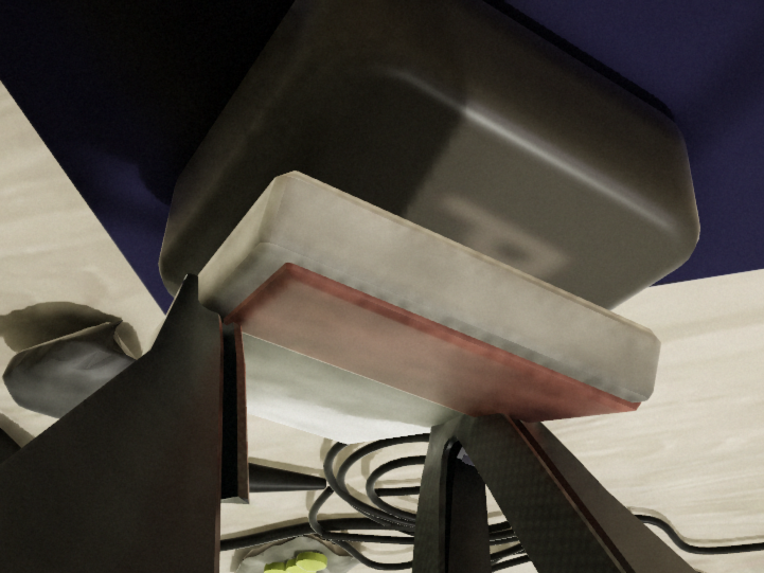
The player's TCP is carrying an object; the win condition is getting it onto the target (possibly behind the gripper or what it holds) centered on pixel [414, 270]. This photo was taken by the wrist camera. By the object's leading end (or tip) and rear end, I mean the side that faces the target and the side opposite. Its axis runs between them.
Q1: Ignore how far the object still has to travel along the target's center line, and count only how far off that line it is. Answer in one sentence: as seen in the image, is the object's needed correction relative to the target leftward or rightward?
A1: Its needed correction is rightward.
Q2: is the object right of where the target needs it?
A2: no
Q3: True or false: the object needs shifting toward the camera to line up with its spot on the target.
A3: False
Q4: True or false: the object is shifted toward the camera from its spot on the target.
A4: True
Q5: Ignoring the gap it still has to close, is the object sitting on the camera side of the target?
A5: Yes
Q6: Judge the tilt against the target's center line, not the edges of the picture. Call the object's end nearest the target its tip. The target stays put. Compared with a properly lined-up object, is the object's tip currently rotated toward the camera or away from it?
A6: The tip is rotated 17° toward the camera.
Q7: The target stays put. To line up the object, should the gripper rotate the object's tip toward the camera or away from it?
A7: Rotate the tip 17° away from the camera.
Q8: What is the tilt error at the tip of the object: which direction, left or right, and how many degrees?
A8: Right, 9°
